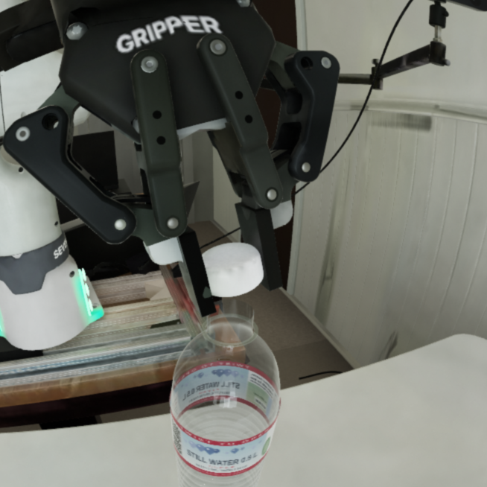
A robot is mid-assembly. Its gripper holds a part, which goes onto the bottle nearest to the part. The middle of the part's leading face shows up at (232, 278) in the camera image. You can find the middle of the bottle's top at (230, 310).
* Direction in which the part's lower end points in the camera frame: [0.24, 0.80, 0.55]
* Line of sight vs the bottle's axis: 58 deg
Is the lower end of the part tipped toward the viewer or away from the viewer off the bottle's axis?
Away
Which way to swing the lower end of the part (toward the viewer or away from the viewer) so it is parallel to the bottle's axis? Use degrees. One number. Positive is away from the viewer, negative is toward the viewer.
-7
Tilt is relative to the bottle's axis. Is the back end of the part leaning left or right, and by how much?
Left, 11°
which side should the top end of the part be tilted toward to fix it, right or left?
right
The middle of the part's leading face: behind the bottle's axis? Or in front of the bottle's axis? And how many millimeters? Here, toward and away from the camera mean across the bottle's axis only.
0.4 mm in front
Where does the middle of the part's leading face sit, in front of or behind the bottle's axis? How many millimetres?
0.4 mm in front
